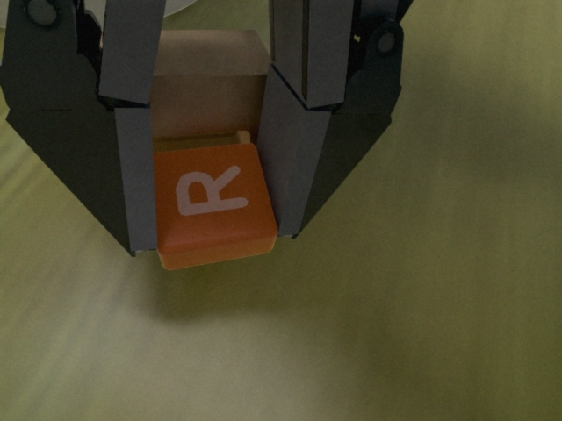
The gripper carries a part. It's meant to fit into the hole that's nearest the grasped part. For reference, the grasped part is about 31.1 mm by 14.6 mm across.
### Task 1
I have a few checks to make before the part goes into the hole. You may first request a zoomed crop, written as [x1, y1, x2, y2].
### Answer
[90, 30, 300, 240]
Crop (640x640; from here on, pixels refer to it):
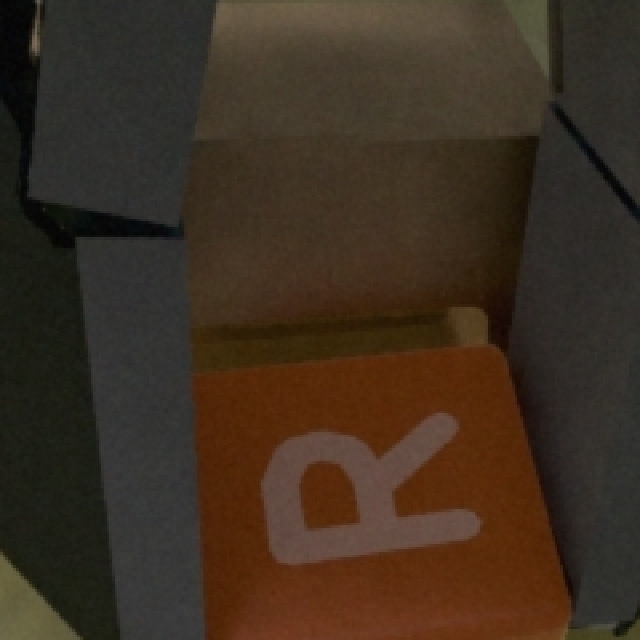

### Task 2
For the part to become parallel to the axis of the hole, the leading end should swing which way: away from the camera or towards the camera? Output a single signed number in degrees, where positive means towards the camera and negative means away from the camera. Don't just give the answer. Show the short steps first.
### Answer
If it were straight, the part would be seen about 40° from end-on
It's seen about 54° from end-on
Its tail end leans 54 - 40 = 14° away from the camera, so its leading end points towards the camera
So: -14

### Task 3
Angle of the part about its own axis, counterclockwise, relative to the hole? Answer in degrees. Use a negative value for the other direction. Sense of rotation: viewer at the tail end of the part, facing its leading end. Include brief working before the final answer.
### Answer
Across its leading end, its midline runs from [183, 412] to [496, 377]
Matched to the hole, that would run from [182, 409] to [495, 380]
So it's rolled about 2° counterclockwise
So: 2

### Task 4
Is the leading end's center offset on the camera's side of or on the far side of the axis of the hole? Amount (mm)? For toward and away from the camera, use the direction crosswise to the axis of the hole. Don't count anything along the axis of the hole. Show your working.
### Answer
Leading end at [344, 394], hole at [336, 378]
Gap along the axis ≈ 6.8 mm
Pushed straight in, it lands at [335, 353]
Its miss has a component of 25.2 px towards the camera
Scale that way ≈ 7.69 px/mm
Offset = 25.2 / 7.69 = 3.3 mm
So: camera's side, 3.3 mm

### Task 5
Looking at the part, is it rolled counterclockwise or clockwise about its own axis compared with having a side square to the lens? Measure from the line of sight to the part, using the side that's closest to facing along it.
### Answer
clockwise

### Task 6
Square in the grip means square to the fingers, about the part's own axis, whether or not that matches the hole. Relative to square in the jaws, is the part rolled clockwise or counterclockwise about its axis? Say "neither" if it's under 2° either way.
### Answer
counterclockwise

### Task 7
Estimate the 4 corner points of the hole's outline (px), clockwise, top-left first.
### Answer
[163, 329], [489, 303], [482, 420], [186, 451]

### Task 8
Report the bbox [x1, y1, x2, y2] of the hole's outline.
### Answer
[163, 303, 489, 451]

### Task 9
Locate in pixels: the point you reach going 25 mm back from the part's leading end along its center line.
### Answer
[386, 618]

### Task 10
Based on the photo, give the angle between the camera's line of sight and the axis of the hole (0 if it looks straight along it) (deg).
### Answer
39°

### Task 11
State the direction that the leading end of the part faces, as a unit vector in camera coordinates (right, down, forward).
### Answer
[-0.24, -0.87, 0.44]
